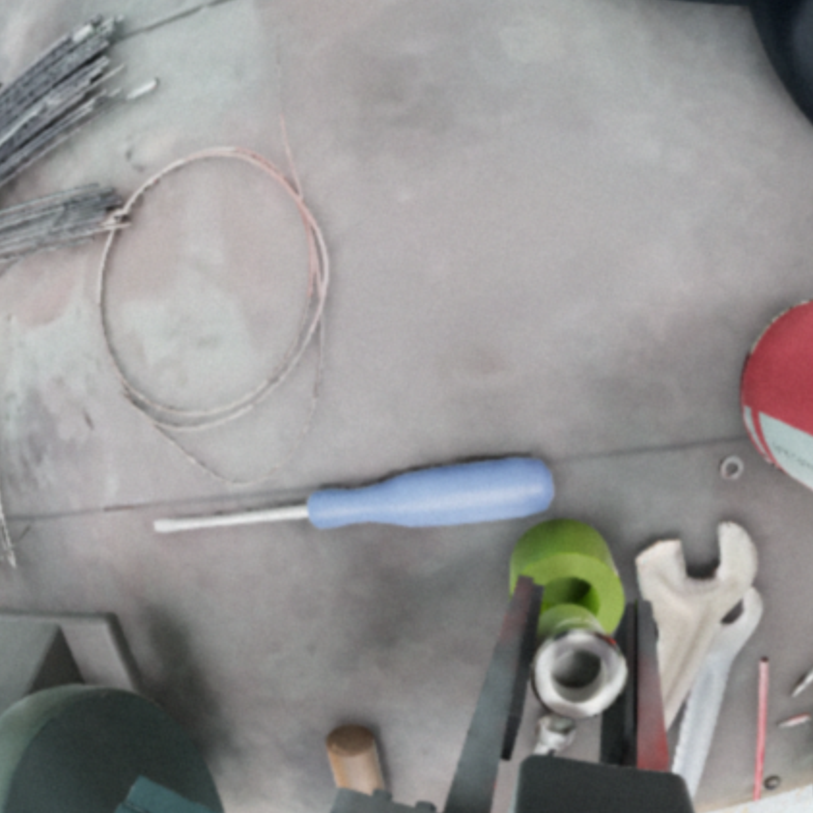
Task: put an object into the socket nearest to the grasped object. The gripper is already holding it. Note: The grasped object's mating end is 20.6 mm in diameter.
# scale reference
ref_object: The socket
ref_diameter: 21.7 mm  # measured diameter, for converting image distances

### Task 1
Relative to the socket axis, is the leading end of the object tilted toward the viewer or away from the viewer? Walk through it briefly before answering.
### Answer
If it were straight, the object would be seen about 33° from end-on
It's seen about 12° from end-on
Its rear end leans 33 - 12 = 21° toward the viewer, so its leading end points away from the viewer
=> away
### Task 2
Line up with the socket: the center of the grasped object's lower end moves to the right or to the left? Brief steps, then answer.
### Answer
Leading end at (567, 637), socket at (567, 605)
Gap along the axis ≈ 21.8 mm
Pushed straight in, it lands at (562, 602)
Its miss has a component of 4.7 px to the left
Scale that way ≈ 3.02 px/mm
Offset = 4.7 / 3.02 = 1.6 mm
=> right
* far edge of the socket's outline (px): (571, 632)
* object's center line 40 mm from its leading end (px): (579, 671)
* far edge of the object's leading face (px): (573, 669)
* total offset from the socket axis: 2.1 mm
